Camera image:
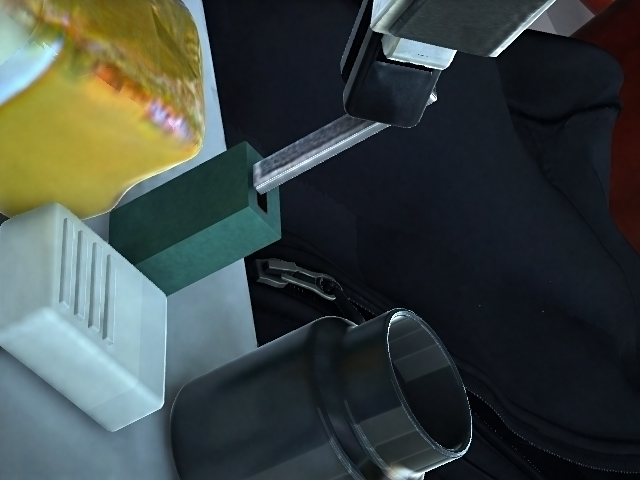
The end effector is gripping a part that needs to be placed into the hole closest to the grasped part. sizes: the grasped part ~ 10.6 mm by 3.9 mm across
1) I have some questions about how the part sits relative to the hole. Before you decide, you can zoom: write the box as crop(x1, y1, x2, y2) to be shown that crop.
crop(200, 80, 400, 280)
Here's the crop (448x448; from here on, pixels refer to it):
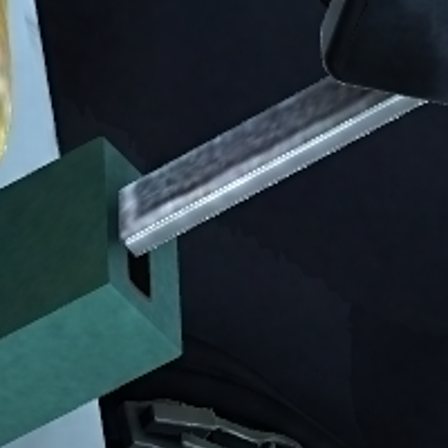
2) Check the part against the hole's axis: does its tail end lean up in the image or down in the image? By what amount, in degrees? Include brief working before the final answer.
Leading end at (124, 225)
30 mm back along its center line: (325, 116)
If it were straight, that would be at (323, 121)
The difference has a component of 3.2 px up in the image
At about 8.11 px/mm, that's 3.2 / 8.11 = 0.4 mm
Its tail end leans asin(0.4 / 30) = 1° that way, so its leading end points down in the image
Final answer: up, 1°
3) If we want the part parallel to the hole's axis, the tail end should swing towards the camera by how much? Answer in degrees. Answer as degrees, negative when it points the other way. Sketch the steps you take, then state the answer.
If it were straight, the part would be seen about 67° from end-on
It's seen about 70° from end-on
Its tail end leans 70 - 67 = 3° farther from the camera, so its leading end points closer to the camera
Final answer: +3
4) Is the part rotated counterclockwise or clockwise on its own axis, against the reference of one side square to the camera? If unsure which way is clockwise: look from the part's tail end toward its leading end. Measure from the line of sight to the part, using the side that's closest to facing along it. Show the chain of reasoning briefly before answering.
Across its leading end, its midline runs from (116, 215) to (133, 234)
Square to the camera, that would run from (117, 211) to (132, 238)
So it's rolled about 35° counterclockwise
Final answer: counterclockwise
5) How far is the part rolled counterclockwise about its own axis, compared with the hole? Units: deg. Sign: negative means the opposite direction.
-4
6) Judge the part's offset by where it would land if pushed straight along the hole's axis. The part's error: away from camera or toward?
Toward the camera.
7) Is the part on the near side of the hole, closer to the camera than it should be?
Yes
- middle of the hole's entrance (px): (138, 257)
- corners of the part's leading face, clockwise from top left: (115, 188), (132, 207), (134, 262), (117, 242)
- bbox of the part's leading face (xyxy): [115, 188, 134, 262]
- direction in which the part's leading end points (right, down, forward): [-0.84, 0.44, 0.33]
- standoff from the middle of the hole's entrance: 1.2 mm
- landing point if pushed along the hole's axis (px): (117, 229)
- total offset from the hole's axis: 4.8 mm
